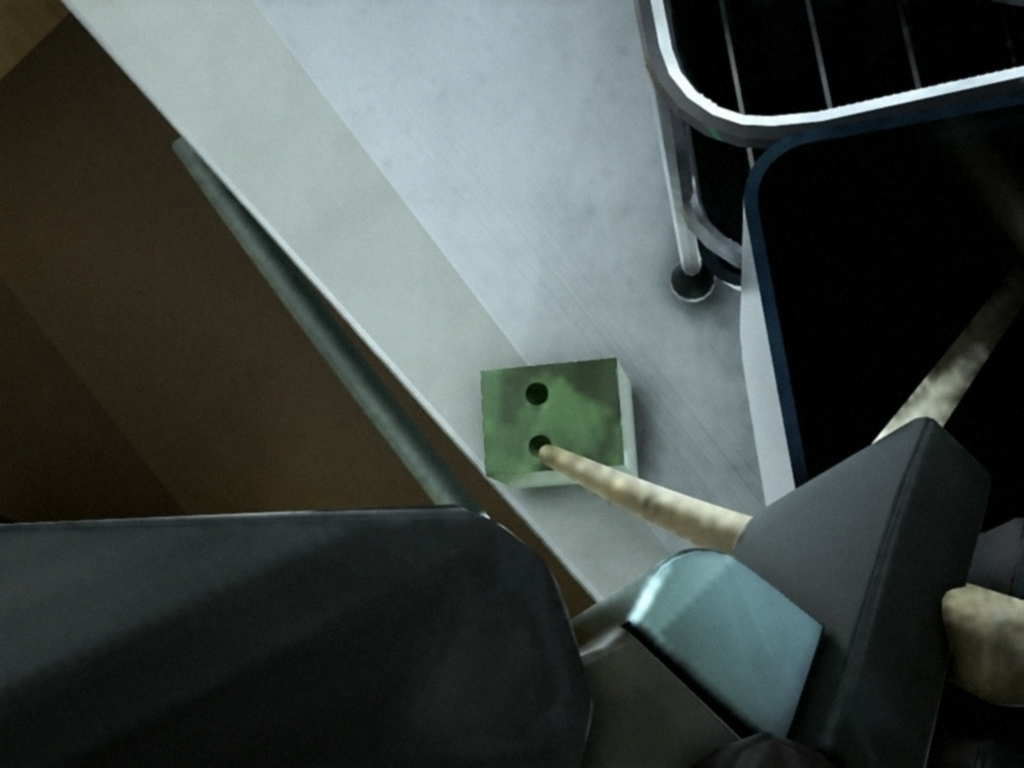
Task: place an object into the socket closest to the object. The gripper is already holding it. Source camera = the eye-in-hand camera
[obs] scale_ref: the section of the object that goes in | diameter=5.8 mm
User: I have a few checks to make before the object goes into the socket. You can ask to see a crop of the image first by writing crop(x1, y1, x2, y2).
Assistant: crop(490, 400, 590, 500)
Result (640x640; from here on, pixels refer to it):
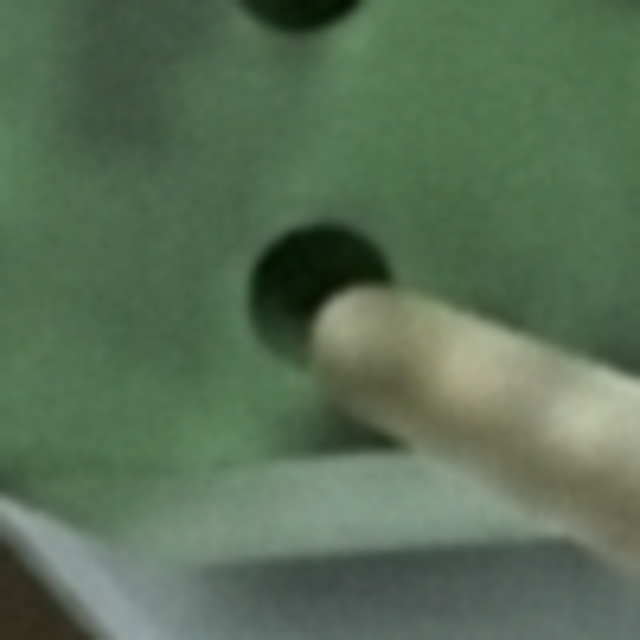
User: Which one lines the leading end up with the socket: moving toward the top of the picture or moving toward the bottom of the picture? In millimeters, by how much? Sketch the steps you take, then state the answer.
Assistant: Leading end at (369, 349), socket at (320, 297)
Gap along the axis ≈ 2.0 mm
Pushed straight in, it lands at (377, 354)
Its miss has a component of 57.8 px toward the bottom of the picture
Scale that way ≈ 22.56 px/mm
Offset = 57.8 / 22.56 = 2.6 mm
Final answer: Up, 2.6 mm
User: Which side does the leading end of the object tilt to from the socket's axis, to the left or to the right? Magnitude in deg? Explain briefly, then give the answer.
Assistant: Leading end at (369, 349)
50 mm back along its center line: (540, 422)
If it were straight, that would be at (141, 197)
The difference has a component of 384.3 px to the right
At about 26.84 px/mm, that's 384.3 / 26.84 = 14.3 mm
Its rear end leans asin(14.3 / 50) = 17° that way, so its leading end points to the left
Final answer: Left, 17°
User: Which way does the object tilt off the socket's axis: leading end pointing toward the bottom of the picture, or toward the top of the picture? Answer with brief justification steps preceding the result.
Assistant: Leading end at (369, 349)
50 mm back along its center line: (540, 422)
If it were straight, that would be at (141, 197)
The difference has a component of 225.3 px toward the bottom of the picture
At about 27.08 px/mm, that's 225.3 / 27.08 = 8.3 mm
Its rear end leans asin(8.3 / 50) = 10° that way, so its leading end points toward the top of the picture
Final answer: Up
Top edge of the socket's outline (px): (320, 222)
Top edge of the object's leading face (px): (370, 283)
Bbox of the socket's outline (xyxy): [247, 224, 394, 371]
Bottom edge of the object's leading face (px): (368, 415)
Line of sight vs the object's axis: 8°
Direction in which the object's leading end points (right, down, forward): [-0.09, 0.01, 1.00]
